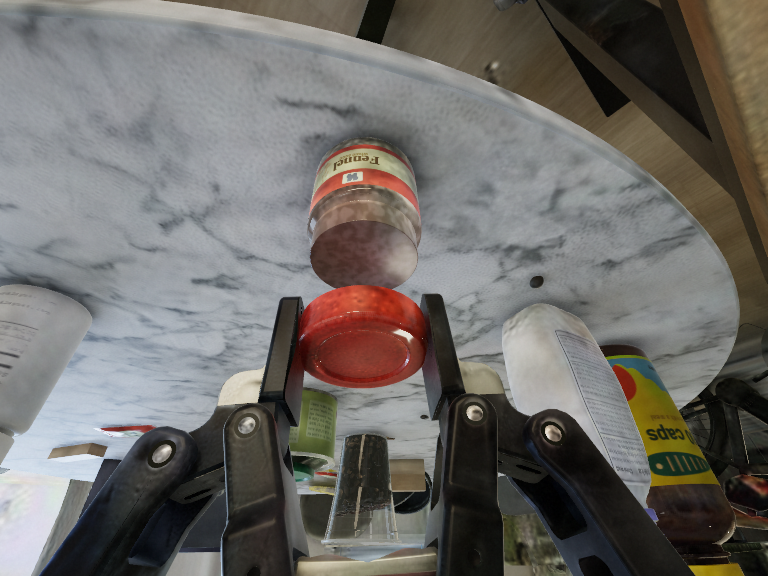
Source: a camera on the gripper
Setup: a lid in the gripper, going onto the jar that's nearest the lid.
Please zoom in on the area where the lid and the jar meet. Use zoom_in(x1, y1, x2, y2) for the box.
zoom_in(240, 140, 490, 390)
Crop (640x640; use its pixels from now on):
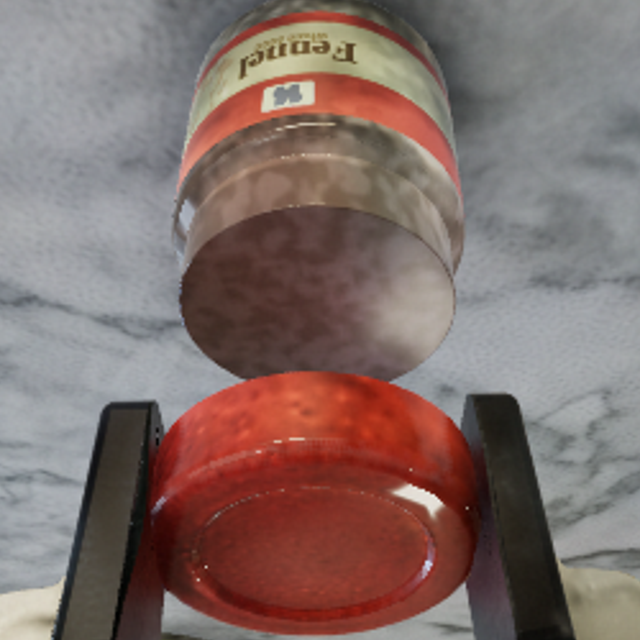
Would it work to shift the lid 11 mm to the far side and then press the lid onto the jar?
No. That move goes the wrong way. Tilt the lid's back end 5° to the far side, pivoting on its leading end. Shift the lid 11 mm to the near side. Then push it straight on.
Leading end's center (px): (315, 480)
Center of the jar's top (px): (318, 312)
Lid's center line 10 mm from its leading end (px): (315, 541)
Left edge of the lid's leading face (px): (156, 480)
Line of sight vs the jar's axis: 47°
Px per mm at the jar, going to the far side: 4.7
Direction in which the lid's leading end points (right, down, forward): [-0.04, -0.73, 0.69]
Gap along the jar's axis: 21 mm
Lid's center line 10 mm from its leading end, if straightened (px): (315, 545)
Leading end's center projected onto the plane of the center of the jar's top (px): (316, 360)
